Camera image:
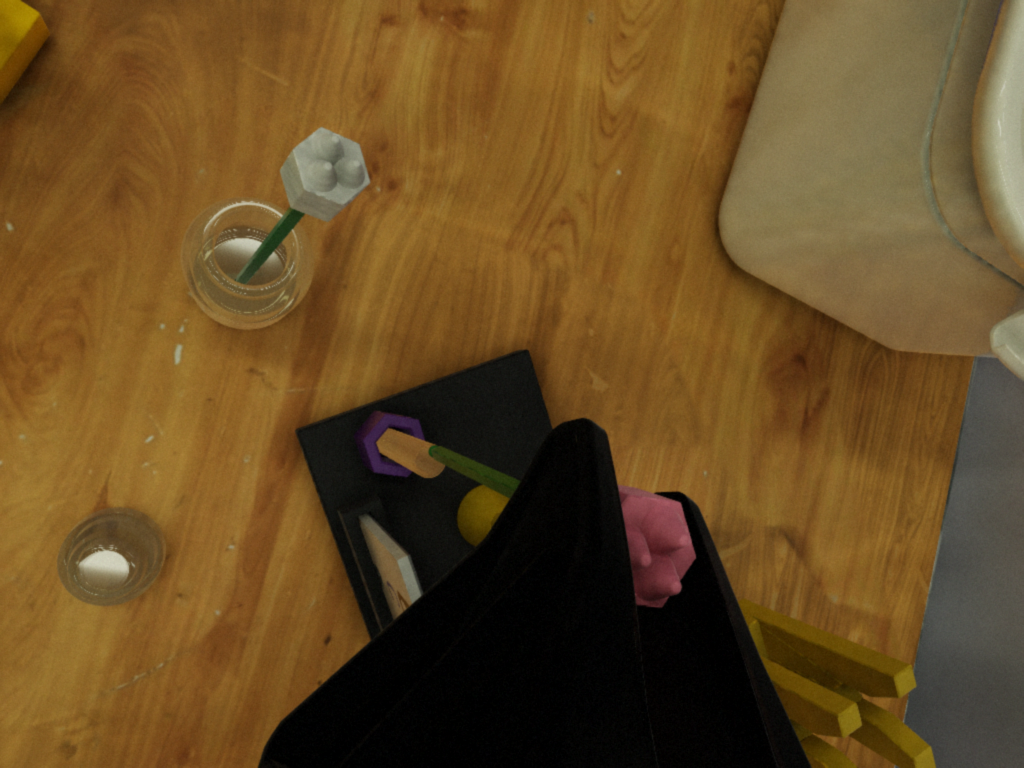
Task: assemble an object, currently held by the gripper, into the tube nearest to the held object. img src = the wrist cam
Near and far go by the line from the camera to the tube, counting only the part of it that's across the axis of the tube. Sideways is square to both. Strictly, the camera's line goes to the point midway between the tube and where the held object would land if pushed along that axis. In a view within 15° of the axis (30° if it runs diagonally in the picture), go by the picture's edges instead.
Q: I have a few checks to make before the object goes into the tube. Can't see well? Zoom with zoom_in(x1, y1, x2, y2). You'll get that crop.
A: zoom_in(380, 410, 480, 510)
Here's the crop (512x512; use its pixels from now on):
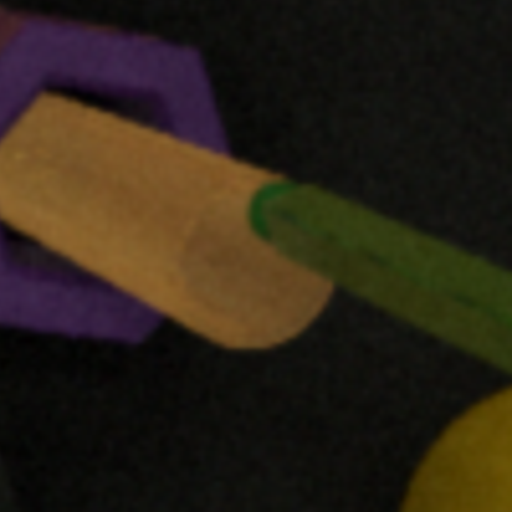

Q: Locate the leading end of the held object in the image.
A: (271, 208)

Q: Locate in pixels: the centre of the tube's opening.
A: (254, 261)

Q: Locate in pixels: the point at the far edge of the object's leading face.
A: (298, 219)

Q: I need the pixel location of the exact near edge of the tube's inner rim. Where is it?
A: (188, 233)

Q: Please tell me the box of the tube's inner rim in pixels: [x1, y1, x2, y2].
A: [182, 187, 325, 334]

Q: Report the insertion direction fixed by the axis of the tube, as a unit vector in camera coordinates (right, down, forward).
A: [-0.38, -0.02, 0.92]

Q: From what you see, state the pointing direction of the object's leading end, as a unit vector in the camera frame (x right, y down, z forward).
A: [-0.37, -0.04, 0.93]

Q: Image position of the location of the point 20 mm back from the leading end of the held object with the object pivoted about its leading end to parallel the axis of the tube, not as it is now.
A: (356, 242)

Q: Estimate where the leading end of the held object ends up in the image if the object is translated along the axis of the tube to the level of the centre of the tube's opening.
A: (257, 202)

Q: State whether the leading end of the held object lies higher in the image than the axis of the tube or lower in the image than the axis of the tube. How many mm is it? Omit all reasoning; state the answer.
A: 3.9 mm higher

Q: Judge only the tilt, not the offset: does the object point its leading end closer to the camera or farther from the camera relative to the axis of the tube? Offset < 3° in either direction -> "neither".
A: neither
